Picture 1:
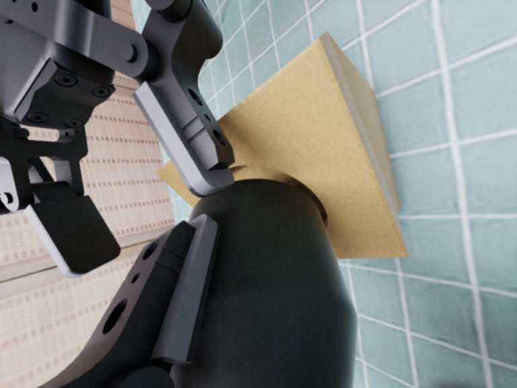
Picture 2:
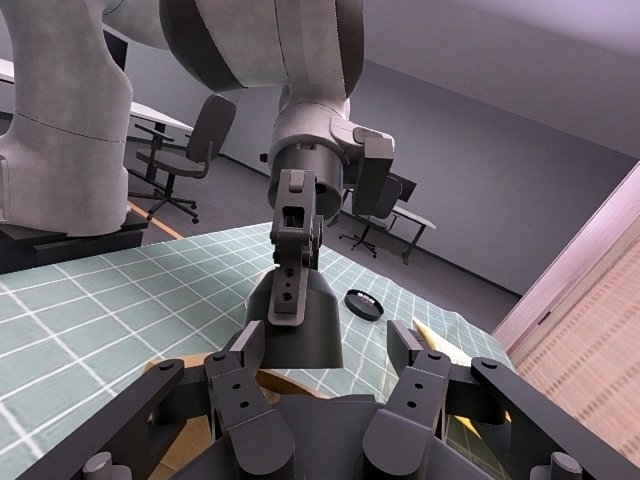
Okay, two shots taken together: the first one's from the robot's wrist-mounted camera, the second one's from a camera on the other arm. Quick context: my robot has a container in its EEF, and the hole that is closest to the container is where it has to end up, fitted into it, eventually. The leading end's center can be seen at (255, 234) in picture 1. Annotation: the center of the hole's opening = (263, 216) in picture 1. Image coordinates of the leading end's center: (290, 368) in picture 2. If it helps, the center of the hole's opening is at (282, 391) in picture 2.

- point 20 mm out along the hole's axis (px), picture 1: (252, 242)
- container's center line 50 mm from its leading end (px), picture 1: (258, 340)
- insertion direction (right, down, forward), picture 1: [0.33, -0.67, 0.67]
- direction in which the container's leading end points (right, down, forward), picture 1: [-0.03, -0.59, 0.81]
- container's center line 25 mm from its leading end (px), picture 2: (292, 331)
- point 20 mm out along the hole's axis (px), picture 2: (294, 361)
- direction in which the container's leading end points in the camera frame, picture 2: [0.00, 0.89, -0.45]
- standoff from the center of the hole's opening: 0.0152 m
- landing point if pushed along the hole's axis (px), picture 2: (281, 390)
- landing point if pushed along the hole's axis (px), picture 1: (263, 215)

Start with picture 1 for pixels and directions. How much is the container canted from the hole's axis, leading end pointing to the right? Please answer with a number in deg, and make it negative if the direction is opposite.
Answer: -18

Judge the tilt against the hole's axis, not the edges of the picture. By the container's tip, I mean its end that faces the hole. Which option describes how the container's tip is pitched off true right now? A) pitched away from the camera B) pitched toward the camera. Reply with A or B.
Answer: A

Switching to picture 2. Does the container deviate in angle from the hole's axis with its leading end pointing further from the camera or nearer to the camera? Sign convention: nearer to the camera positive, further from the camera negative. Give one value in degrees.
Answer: 7

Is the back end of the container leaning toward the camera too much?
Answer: No
